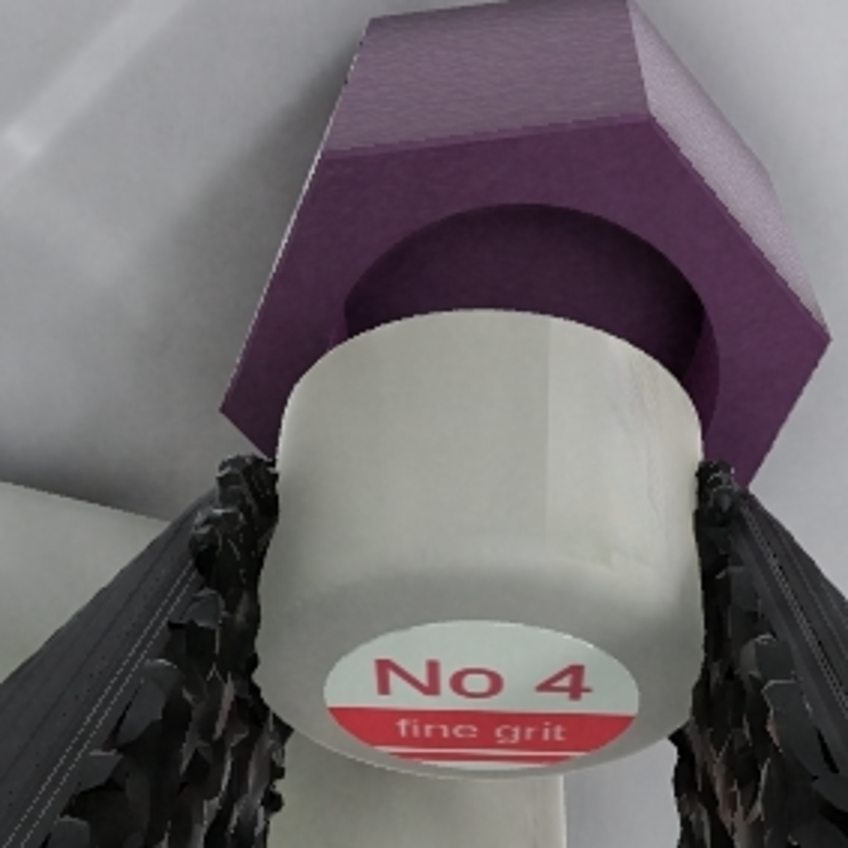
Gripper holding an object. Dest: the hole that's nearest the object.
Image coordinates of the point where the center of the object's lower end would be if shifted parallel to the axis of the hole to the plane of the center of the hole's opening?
[496, 350]
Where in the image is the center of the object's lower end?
[492, 441]
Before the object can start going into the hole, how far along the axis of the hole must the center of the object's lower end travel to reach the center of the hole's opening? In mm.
12.1 mm
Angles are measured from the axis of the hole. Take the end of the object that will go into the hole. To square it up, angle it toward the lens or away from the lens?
Away from the lens
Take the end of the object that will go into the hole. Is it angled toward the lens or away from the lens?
Toward the lens
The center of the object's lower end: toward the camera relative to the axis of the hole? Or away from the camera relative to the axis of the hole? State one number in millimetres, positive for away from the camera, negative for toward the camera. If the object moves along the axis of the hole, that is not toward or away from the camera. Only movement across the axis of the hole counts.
-2.8
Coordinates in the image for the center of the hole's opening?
[523, 380]
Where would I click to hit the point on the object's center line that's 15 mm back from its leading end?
[482, 643]
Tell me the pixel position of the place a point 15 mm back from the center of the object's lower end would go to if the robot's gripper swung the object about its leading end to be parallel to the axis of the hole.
[484, 590]
